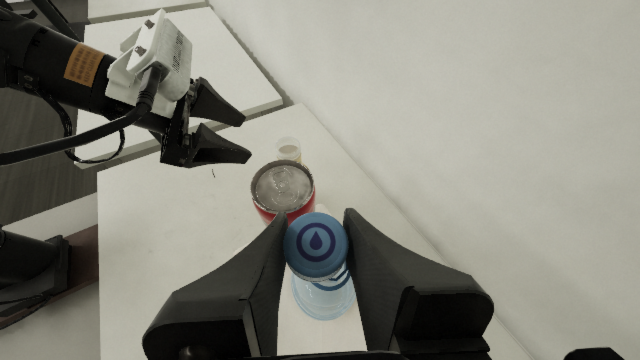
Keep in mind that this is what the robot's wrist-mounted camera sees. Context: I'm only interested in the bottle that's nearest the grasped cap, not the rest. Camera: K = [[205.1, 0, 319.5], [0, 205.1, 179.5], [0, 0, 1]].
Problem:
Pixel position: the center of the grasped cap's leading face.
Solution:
(315, 249)
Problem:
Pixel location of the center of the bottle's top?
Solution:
(329, 260)
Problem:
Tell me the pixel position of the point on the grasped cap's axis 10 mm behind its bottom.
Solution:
(315, 243)
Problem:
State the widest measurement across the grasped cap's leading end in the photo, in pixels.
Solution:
62 px
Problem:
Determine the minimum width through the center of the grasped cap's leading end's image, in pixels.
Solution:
61 px
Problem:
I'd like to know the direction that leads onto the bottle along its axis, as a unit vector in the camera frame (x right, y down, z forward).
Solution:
[-0.03, 0.56, 0.83]
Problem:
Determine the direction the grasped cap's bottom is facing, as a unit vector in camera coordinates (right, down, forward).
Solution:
[-0.03, 0.55, 0.83]
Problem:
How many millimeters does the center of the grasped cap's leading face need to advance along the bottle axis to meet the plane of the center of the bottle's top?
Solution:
Unclear when looking along the axis: probably 28 to 43 mm. A side view would help.
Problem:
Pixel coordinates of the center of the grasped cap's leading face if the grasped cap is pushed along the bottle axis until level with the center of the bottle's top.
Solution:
(315, 262)
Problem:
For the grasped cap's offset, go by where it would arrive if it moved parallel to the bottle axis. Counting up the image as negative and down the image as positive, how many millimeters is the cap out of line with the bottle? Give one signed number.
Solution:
+1.5 mm
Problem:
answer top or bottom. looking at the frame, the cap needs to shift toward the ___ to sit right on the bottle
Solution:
top
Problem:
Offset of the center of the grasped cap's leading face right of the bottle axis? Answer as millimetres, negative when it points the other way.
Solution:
-9.1
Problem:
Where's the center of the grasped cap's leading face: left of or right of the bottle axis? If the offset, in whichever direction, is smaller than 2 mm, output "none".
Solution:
Left
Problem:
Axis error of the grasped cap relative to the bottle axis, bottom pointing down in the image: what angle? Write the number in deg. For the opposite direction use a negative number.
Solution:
-1
